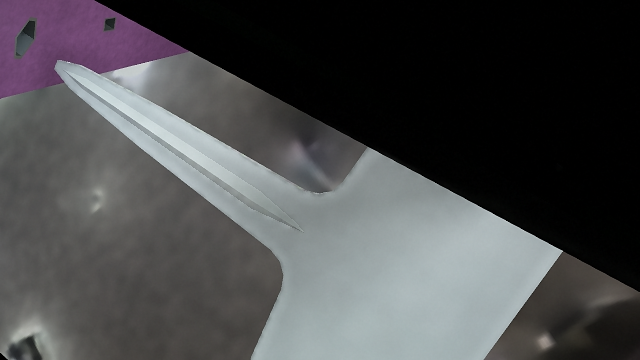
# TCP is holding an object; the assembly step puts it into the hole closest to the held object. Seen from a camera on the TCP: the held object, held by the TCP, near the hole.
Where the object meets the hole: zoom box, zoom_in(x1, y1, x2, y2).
zoom_in(10, 0, 190, 180)
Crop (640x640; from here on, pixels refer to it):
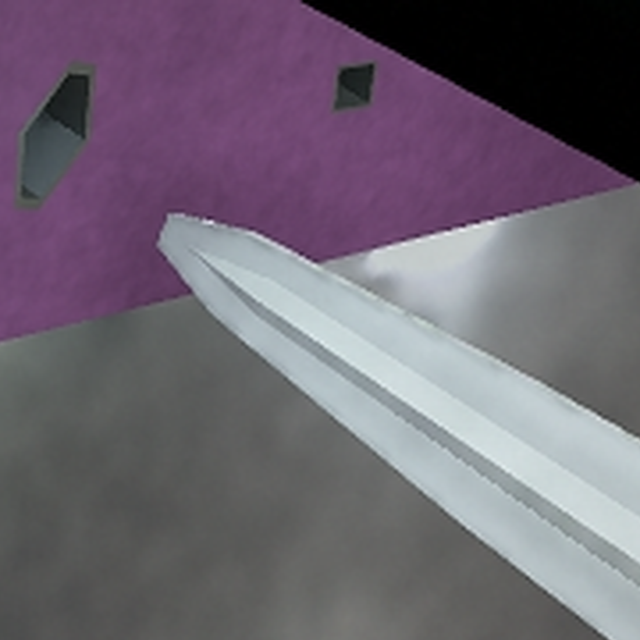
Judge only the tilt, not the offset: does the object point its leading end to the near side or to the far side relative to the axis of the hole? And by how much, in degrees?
near side, 3.9°
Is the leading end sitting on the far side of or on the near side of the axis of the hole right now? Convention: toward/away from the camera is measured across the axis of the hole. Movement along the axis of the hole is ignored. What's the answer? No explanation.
far side
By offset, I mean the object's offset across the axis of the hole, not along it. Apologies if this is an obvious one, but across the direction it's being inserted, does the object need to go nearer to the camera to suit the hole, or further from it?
nearer
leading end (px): (169, 229)
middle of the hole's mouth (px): (55, 136)
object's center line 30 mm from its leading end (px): (572, 502)
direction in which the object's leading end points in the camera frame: [-0.82, -0.53, 0.21]
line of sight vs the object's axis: 51.9°
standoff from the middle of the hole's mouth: 5.4 mm
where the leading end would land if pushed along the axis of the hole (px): (106, 185)
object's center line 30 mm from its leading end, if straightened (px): (552, 497)
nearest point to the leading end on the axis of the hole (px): (120, 182)
